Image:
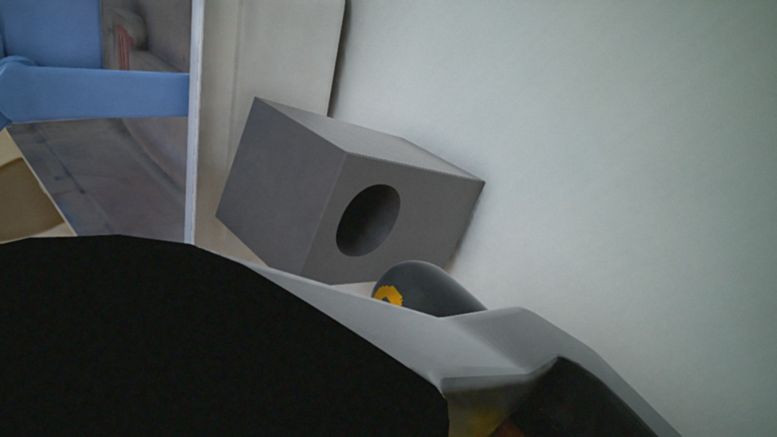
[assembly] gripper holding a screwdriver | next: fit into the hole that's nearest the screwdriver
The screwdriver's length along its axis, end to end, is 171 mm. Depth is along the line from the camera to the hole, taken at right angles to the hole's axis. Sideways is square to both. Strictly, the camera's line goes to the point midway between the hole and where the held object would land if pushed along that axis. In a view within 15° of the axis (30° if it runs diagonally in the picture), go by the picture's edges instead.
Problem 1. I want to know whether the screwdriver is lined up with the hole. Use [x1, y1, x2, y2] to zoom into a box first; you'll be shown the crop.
[200, 120, 480, 400]
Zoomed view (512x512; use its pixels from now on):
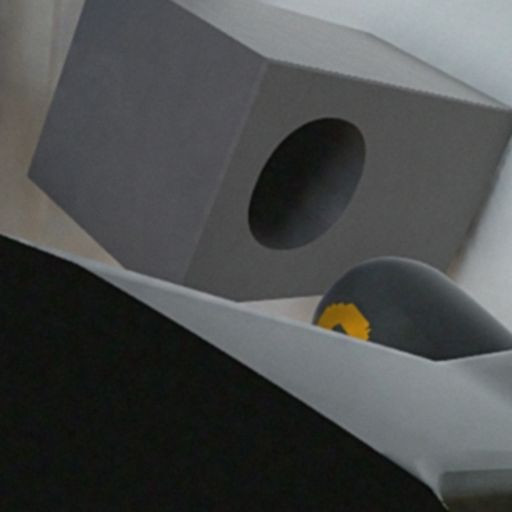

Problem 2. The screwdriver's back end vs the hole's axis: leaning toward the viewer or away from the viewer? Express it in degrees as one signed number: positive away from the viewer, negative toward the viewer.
-7

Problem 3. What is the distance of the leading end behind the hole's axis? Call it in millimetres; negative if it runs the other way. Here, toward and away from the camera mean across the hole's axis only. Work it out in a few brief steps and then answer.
Leading end at (357, 297), hole at (309, 185)
Gap along the axis ≈ 21.0 mm
Pushed straight in, it lands at (229, 197)
Its miss has a component of 57.0 px toward the viewer
Scale that way ≈ 5.21 px/mm
Offset = 57.0 / 5.21 = 10.9 mm
Answer: -10.9

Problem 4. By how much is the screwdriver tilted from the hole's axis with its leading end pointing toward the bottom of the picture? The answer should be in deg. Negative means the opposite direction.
-10

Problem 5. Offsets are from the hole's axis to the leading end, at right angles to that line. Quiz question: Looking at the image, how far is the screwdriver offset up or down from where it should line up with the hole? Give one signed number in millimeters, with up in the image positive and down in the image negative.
-6.8 mm

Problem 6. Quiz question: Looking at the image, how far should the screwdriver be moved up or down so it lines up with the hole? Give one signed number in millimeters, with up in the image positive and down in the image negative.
+6.8 mm
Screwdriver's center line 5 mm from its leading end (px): (385, 329)
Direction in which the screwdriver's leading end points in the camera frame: [-0.52, -0.54, 0.67]
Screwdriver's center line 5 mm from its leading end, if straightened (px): (393, 324)
